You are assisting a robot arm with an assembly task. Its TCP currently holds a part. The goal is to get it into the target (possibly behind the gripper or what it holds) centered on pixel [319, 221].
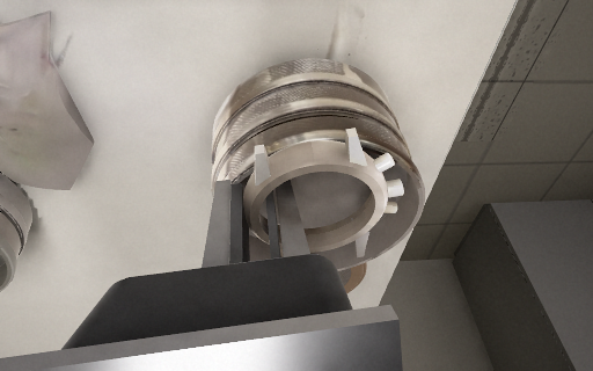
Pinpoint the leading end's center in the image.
(313, 189)
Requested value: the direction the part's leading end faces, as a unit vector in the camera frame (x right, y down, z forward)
[-0.11, -0.72, 0.68]
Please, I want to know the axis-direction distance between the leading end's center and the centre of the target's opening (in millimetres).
1.7
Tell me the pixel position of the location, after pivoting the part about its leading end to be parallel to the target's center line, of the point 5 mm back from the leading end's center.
(315, 203)
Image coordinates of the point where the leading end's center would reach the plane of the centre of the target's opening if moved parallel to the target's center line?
(312, 185)
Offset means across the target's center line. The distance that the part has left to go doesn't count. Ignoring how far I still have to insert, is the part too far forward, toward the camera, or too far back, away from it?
It's too far forward.
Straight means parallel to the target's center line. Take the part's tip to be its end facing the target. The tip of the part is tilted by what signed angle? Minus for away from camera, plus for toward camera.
-2°
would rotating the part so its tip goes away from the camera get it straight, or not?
no
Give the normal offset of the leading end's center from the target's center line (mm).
18.1
